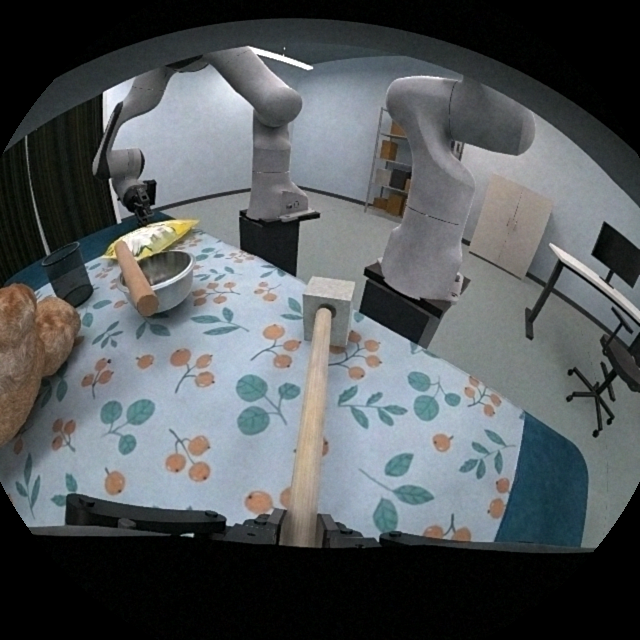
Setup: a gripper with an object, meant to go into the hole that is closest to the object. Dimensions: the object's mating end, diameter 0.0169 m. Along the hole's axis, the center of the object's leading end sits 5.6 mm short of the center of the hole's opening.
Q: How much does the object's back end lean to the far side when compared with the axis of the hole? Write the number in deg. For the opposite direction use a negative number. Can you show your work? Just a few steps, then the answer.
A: Leading end at [323, 314]
50 mm back along its center line: [320, 343]
If it were straight, that would be at [312, 344]
The difference has a component of 3.8 px to the near side
At about 0.74 px/mm, that's 3.8 / 0.74 = 5.1 mm
Its back end leans asin(5.1 / 50) = 6° that way, so its leading end points to the far side
Answer: -6

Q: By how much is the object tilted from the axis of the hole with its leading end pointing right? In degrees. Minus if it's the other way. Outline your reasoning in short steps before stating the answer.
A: Leading end at [323, 314]
50 mm back along its center line: [320, 343]
If it were straight, that would be at [312, 344]
The difference has a component of 7.6 px right
At about 1.06 px/mm, that's 7.6 / 1.06 = 7.2 mm
Its back end leans asin(7.2 / 50) = 8° that way, so its leading end points left
Answer: -8

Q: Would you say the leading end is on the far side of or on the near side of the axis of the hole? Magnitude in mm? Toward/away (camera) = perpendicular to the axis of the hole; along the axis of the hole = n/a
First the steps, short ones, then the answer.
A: Leading end at [323, 314], hole at [326, 311]
Gap along the axis ≈ 5.6 mm
Pushed straight in, it lands at [324, 311]
Its miss has a component of 0.5 px to the far side
Scale that way ≈ 0.71 px/mm
Offset = 0.5 / 0.71 = 0.7 mm
Answer: Far side, 0.7 mm
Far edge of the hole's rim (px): [324, 318]
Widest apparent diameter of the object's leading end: 15 px
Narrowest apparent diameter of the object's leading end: 13 px
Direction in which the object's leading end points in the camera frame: [0.07, -0.56, 0.82]
